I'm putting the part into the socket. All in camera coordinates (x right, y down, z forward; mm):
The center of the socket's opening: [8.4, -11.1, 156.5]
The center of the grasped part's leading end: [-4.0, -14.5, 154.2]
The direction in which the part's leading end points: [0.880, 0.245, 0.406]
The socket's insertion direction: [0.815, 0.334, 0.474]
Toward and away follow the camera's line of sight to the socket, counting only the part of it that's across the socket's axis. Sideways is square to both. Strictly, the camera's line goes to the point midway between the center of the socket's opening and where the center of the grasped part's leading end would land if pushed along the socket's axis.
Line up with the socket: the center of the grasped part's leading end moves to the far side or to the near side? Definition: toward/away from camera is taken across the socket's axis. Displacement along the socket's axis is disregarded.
near side

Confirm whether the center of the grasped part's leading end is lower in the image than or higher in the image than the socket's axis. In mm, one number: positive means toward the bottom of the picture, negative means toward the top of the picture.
2.0

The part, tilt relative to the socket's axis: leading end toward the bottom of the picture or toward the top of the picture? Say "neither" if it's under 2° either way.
up

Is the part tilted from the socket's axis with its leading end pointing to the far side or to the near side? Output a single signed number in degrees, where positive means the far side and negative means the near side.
-4
